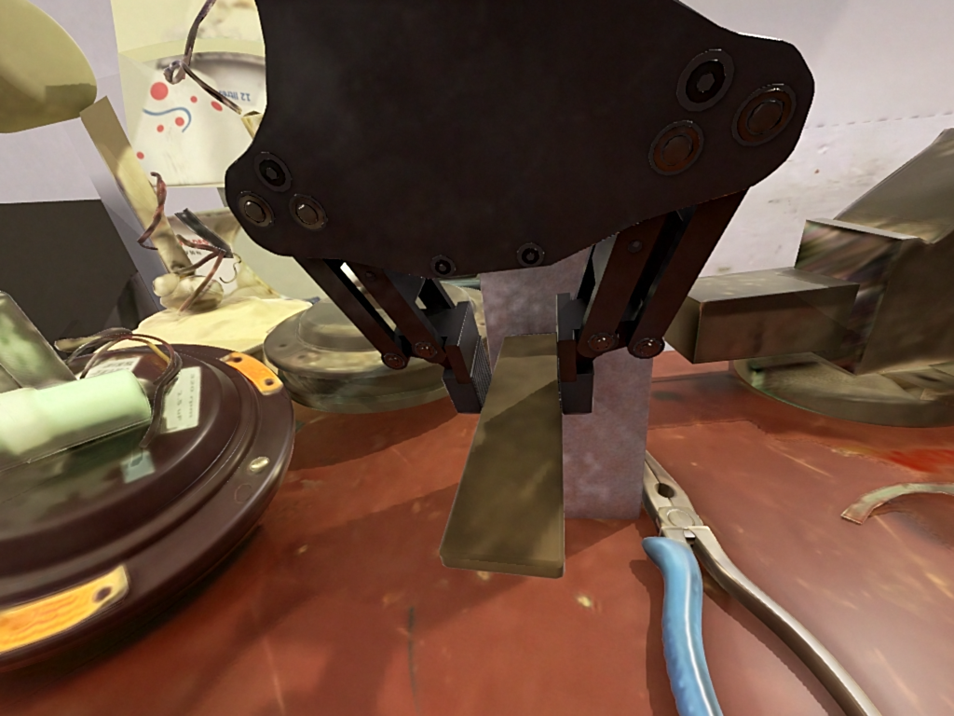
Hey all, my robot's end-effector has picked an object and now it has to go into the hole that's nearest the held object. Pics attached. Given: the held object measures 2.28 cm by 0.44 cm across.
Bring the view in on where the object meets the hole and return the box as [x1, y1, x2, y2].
[440, 280, 620, 460]
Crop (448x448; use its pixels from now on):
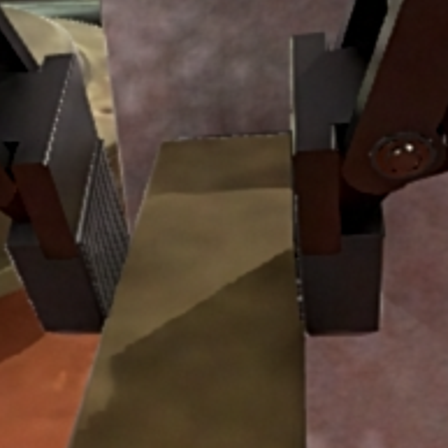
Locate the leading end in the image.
(230, 147)
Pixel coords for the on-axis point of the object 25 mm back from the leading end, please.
(219, 223)
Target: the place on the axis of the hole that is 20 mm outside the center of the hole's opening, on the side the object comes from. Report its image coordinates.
(251, 201)
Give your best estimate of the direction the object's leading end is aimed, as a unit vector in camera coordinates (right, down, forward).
[0.19, -0.47, 0.86]
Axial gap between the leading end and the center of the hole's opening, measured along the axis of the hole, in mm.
3 mm
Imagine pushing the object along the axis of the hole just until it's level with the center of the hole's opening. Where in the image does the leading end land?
(230, 140)
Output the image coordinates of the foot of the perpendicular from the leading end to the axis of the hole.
(249, 155)
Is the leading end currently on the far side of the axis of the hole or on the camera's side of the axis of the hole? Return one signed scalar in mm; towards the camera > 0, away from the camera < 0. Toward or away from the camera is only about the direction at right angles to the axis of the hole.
+2
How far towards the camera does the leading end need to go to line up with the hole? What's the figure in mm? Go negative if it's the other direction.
-2
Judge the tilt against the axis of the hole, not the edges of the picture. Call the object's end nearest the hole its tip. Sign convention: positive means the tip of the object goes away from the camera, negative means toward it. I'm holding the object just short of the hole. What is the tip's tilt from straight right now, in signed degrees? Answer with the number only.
-2
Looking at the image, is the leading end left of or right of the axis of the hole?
Left
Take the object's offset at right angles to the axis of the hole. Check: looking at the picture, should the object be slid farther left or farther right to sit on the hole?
Farther right
